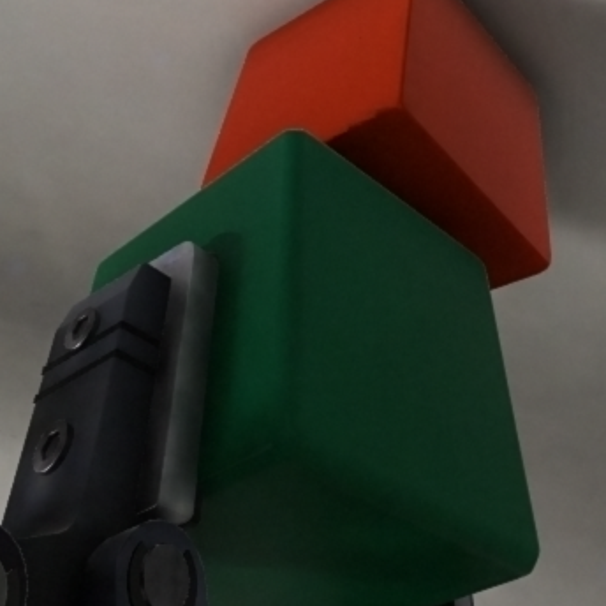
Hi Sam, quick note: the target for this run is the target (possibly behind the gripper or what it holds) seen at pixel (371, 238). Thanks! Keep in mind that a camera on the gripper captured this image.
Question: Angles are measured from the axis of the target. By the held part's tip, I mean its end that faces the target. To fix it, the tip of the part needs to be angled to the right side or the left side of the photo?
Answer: It needs to be angled to the right side.
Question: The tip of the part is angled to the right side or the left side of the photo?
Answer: It is angled to the left side.
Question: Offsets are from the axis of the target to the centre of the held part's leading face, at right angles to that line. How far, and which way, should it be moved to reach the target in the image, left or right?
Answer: 14 mm right
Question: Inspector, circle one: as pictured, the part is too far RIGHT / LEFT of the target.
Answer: Left
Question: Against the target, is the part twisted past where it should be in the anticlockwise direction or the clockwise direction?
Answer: anticlockwise
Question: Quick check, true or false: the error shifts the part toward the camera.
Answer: True
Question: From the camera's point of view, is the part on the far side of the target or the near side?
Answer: The near side
